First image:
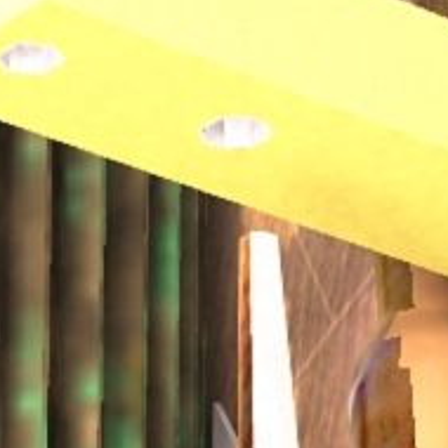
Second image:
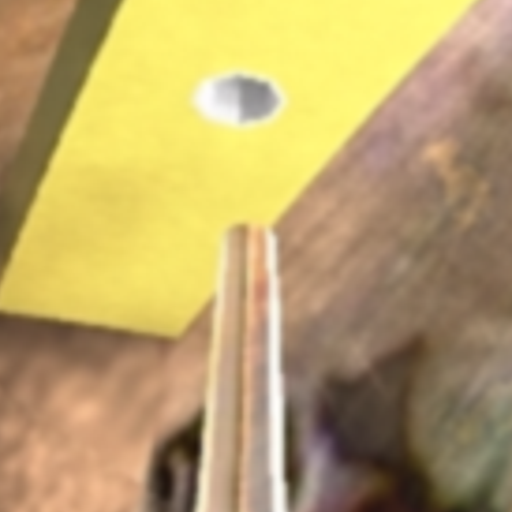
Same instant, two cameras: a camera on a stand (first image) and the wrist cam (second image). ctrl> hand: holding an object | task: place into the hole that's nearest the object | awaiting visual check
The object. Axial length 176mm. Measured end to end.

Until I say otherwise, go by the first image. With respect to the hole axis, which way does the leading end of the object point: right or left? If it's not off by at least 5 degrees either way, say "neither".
neither

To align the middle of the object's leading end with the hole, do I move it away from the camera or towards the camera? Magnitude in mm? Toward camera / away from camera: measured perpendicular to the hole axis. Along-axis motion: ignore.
away, 0.5 mm

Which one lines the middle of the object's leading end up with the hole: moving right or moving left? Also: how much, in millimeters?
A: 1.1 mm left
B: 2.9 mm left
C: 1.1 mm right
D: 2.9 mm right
B

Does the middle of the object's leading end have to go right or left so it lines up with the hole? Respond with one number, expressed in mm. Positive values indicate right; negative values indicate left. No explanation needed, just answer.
-2.9
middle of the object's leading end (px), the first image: (258, 240)
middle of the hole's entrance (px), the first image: (235, 132)
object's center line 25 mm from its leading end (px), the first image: (266, 396)
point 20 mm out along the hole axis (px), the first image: (239, 253)
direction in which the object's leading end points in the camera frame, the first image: [-0.05, -0.89, 0.45]
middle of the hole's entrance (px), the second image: (238, 100)
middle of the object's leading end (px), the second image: (248, 235)
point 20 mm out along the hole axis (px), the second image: (235, 237)
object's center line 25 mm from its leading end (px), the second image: (242, 436)
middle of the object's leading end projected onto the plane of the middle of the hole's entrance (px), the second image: (251, 112)
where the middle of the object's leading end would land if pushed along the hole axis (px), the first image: (254, 130)

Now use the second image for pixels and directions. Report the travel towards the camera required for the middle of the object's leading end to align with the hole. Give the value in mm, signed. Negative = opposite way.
2.5

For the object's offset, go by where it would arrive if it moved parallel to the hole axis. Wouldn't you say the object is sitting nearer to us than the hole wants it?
No
